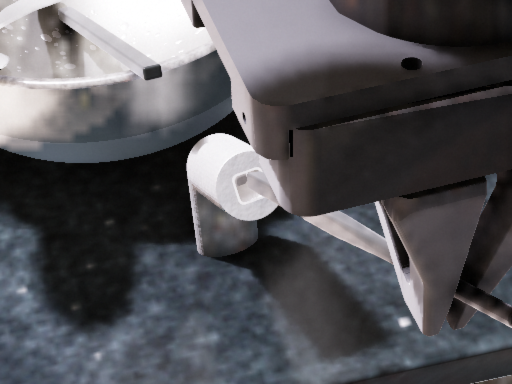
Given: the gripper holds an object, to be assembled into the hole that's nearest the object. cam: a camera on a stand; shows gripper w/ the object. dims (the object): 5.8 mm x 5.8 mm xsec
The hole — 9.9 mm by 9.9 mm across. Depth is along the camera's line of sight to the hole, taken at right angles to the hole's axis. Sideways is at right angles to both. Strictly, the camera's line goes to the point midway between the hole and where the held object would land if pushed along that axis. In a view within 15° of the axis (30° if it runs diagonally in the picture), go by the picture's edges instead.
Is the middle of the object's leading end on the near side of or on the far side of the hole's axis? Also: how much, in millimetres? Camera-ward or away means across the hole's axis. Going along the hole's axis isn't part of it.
Near side, 3.1 mm

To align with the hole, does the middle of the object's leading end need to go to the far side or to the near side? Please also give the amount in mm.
Far side, 3.1 mm

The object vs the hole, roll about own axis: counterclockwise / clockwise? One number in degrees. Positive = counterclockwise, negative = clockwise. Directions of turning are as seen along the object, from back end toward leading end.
-12.1

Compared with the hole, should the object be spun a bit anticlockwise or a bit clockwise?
anticlockwise

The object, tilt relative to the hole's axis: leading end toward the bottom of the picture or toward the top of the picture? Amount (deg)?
Down, 0.8°

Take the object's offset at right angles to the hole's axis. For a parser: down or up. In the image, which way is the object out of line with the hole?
up

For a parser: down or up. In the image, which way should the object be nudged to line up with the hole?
down

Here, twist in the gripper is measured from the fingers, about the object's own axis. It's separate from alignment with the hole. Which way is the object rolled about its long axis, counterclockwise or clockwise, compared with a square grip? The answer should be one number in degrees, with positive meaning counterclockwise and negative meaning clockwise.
-5.6

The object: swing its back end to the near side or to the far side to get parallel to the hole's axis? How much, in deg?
Far side, 1.2°
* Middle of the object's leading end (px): (254, 179)
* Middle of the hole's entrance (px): (250, 185)
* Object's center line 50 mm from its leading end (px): (290, 198)
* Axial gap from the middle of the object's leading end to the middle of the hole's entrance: 11.5 mm
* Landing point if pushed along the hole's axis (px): (247, 175)
